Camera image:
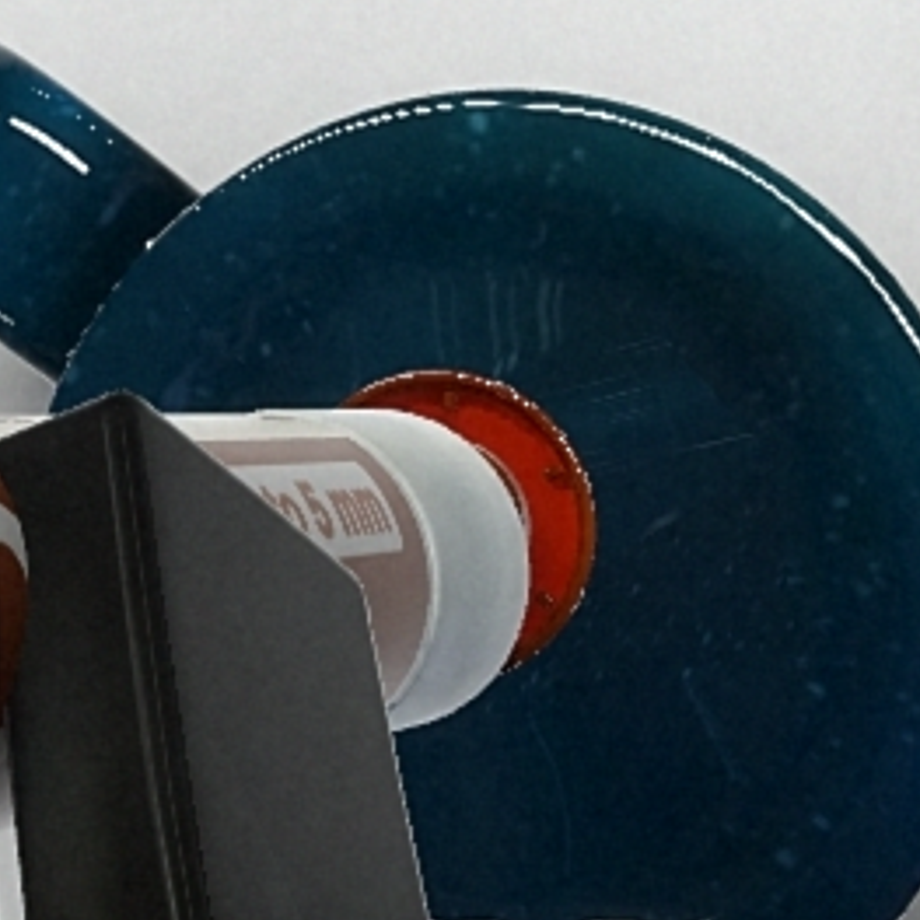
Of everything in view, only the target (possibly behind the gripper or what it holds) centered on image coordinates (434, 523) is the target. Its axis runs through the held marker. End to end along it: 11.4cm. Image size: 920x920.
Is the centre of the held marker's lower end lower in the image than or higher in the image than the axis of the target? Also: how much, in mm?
lower, 3 mm
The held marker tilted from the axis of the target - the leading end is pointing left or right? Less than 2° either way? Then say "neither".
right
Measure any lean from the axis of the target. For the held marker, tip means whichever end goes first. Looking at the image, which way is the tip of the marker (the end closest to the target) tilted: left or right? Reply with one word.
right
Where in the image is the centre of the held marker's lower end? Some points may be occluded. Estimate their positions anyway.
(381, 567)
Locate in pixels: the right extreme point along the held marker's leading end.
(531, 568)
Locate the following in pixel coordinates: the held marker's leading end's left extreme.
(237, 565)
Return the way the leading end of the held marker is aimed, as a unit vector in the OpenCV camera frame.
[0.42, 0.15, 0.89]
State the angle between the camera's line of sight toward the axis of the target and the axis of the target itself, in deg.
3°
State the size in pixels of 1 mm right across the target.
16.9
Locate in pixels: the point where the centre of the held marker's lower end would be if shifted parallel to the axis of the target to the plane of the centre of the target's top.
(386, 567)
